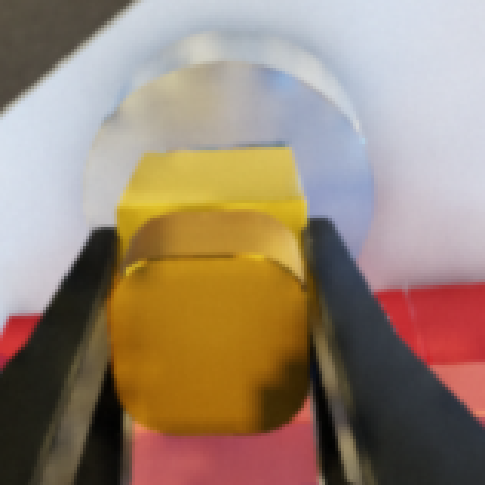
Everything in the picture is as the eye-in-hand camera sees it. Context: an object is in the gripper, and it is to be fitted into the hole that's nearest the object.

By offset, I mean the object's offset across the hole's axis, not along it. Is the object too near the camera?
Yes
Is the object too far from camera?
No
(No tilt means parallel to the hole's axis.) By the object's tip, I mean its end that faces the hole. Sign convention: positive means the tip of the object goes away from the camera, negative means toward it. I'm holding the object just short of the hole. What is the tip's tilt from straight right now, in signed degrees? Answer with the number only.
9
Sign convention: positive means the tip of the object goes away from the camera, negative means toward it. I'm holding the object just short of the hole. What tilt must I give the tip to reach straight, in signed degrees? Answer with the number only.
-9
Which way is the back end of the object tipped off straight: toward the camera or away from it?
The back end is tipped toward the camera.
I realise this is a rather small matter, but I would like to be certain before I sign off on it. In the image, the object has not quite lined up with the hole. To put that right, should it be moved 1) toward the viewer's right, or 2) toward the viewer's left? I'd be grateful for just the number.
1
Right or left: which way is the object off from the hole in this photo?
It's off to the left.
